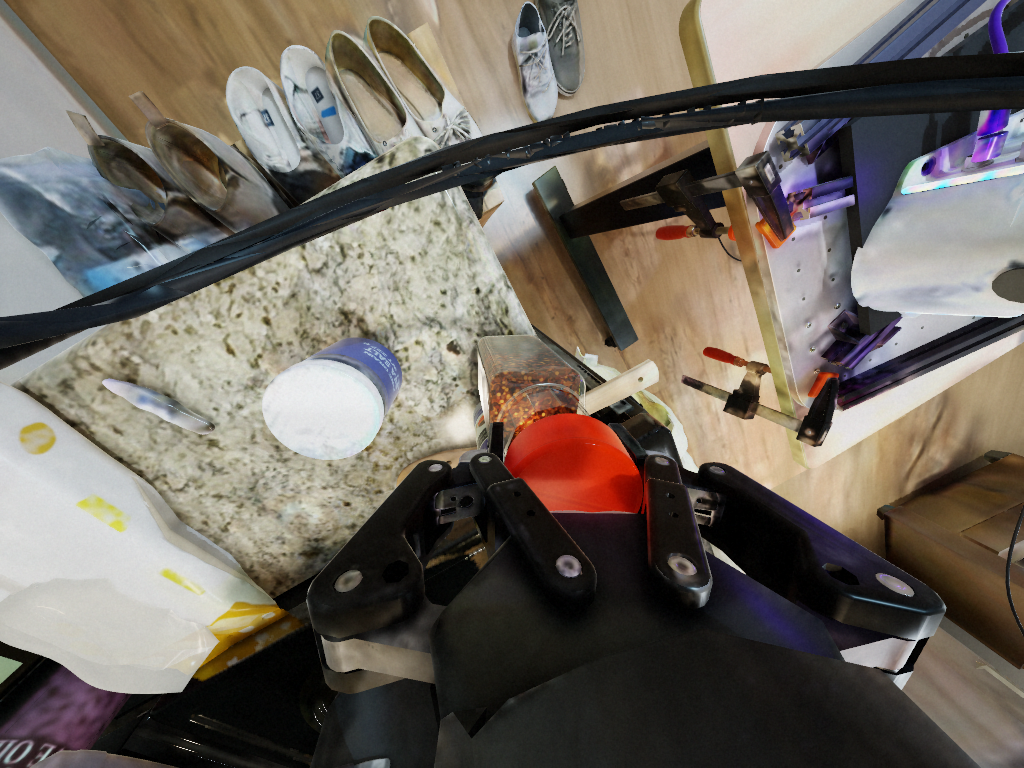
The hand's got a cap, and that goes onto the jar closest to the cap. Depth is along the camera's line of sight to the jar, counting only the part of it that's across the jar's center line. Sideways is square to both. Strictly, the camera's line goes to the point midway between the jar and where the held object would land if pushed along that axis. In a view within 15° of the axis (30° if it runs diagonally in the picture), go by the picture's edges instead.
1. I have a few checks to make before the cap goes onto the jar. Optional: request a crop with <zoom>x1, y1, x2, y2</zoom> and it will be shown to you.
<zoom>470, 390, 670, 590</zoom>
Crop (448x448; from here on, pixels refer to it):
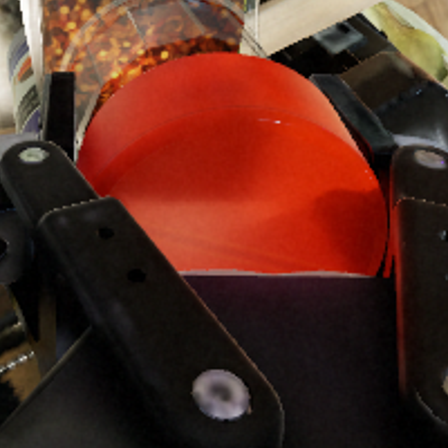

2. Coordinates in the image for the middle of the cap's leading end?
(211, 173)

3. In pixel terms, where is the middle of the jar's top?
(188, 131)

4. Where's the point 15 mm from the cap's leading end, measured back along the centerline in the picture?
(224, 223)

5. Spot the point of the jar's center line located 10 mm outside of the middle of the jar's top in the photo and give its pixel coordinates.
(202, 158)

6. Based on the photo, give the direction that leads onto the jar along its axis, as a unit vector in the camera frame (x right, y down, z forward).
[-0.17, -0.36, 0.92]

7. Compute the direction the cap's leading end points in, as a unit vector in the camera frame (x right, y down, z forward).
[0.00, -0.36, 0.93]

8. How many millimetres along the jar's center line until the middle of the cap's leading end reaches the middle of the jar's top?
12 mm

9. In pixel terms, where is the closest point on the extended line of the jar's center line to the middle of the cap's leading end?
(206, 165)

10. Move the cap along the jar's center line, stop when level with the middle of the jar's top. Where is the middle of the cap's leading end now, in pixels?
(192, 139)

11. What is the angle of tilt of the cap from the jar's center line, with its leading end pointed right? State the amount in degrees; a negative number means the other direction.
9

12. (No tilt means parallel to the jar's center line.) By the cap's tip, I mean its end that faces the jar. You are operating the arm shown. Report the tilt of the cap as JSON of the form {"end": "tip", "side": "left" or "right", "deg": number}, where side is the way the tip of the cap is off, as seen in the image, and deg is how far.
{"end": "tip", "side": "right", "deg": 9}

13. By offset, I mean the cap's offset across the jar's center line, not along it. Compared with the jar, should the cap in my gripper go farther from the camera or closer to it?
It should go closer to the camera.

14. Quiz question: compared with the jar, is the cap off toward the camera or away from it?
Away from it

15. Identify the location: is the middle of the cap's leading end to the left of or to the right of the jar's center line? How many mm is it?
0 mm

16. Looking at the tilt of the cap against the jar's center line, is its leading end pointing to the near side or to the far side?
far side

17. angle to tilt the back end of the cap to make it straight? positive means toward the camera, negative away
-5°

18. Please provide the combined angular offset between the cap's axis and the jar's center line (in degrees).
10
